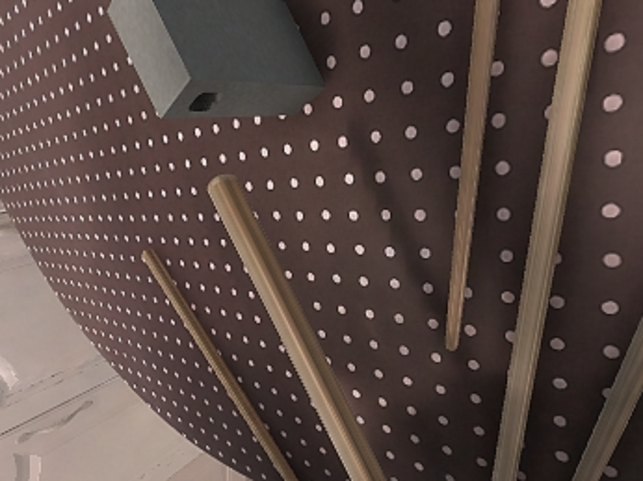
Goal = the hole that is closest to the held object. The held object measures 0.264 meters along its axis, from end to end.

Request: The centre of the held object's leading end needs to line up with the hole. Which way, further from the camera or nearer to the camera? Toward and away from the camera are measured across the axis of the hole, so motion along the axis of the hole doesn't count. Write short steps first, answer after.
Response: Leading end at [219, 178], hole at [205, 102]
Gap along the axis ≈ 21.8 mm
Pushed straight in, it lands at [179, 97]
Its miss has a component of 14.9 px nearer to the camera
Scale that way ≈ 1.96 px/mm
Offset = 14.9 / 1.96 = 7.6 mm
Final answer: Further
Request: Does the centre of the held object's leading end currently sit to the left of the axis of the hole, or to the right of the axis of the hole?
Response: Left
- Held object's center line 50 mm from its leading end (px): [310, 362]
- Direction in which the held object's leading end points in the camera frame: [-0.44, -0.90, 0.00]
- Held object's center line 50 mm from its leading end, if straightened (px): [310, 363]
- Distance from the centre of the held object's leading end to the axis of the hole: 9.3 mm
